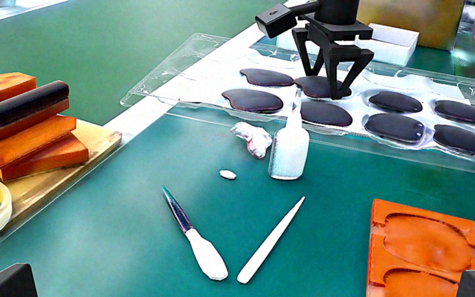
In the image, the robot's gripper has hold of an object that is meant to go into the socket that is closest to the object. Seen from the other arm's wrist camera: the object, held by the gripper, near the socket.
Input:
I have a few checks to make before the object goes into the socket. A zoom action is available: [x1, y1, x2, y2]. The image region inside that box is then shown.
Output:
[260, 30, 390, 160]
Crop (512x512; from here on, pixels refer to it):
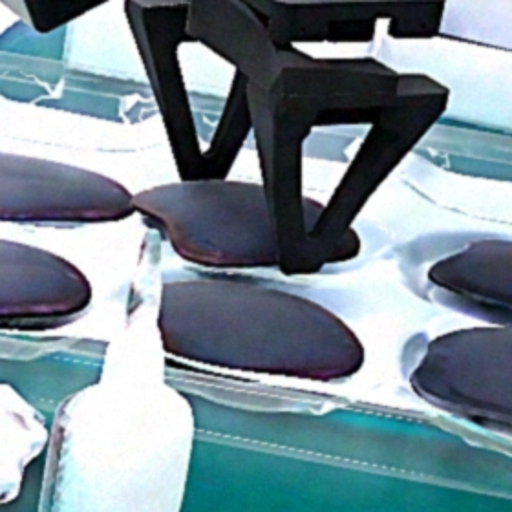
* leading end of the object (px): [242, 228]
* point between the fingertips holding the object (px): [247, 232]
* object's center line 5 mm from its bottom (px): [244, 215]
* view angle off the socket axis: 70.3 degrees
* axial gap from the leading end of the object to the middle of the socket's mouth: 5.4 mm
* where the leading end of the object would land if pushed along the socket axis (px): [240, 242]
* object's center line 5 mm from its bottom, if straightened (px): [245, 215]
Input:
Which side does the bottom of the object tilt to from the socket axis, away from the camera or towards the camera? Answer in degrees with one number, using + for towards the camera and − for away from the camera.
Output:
-1.1
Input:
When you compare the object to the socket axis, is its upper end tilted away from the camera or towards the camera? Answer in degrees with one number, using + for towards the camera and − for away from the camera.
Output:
1.1
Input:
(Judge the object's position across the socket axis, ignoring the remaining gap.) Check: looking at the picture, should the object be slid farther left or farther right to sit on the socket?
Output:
Farther right
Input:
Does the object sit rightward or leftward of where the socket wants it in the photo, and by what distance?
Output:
Leftward, 10.5 mm
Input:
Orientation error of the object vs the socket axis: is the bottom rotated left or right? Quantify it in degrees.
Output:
1.2 degrees right
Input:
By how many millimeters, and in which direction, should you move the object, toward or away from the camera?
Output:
24.1 mm away from the camera
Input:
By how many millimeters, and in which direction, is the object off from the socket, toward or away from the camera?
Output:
24.1 mm toward the camera
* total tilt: 1.6 degrees
